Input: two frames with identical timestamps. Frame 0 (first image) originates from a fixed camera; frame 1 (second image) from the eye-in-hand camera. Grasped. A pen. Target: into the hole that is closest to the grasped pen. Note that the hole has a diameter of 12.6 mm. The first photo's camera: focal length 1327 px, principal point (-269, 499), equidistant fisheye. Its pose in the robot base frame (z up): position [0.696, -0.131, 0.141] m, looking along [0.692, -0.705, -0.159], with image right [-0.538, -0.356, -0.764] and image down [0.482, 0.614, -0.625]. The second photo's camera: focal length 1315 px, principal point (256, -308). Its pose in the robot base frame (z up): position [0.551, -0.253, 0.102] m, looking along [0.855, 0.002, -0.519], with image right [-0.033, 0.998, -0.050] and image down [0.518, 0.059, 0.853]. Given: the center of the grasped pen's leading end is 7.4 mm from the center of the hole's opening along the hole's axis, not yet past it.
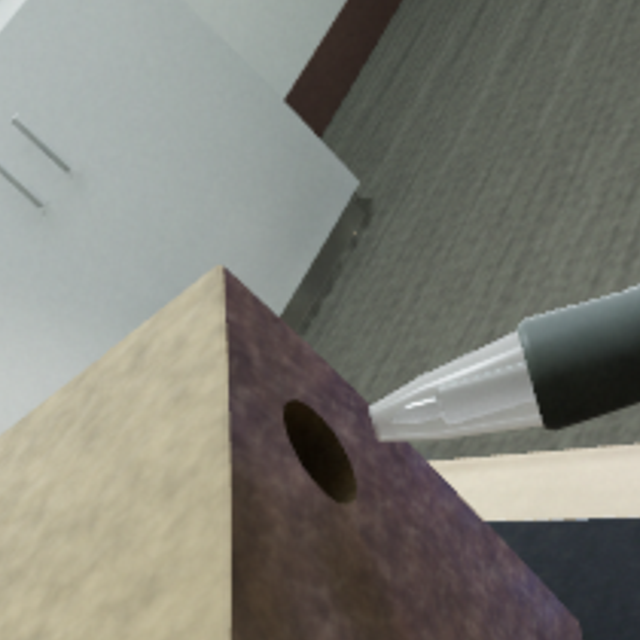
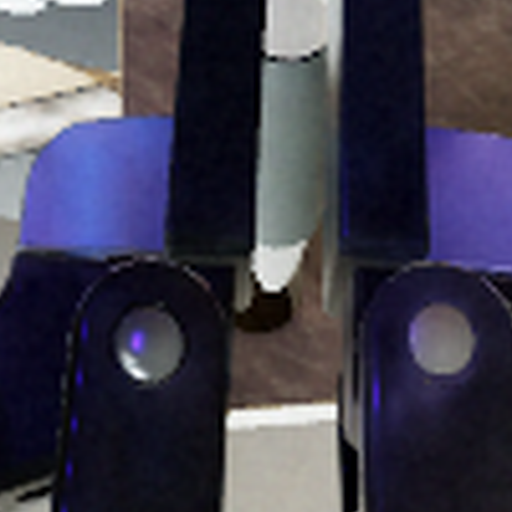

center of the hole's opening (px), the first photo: (321, 451)
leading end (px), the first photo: (375, 423)
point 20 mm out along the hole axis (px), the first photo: (470, 350)
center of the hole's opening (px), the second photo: (258, 284)
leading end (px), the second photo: (272, 278)
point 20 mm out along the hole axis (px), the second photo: (264, 262)
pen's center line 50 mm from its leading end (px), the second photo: (289, 51)
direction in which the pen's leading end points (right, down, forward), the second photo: [-0.03, 0.78, 0.62]
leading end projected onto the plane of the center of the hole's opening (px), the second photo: (270, 285)
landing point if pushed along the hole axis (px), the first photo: (320, 460)
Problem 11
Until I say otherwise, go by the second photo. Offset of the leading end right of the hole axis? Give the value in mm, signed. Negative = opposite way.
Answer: +1.6
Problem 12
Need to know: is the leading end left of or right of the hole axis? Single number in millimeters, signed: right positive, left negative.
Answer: +1.6
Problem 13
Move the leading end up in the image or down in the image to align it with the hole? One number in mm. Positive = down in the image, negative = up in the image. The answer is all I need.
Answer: -0.2
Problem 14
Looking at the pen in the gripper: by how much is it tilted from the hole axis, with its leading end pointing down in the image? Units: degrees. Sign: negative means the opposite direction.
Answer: +20
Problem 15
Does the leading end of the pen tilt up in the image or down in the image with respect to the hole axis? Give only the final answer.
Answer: down
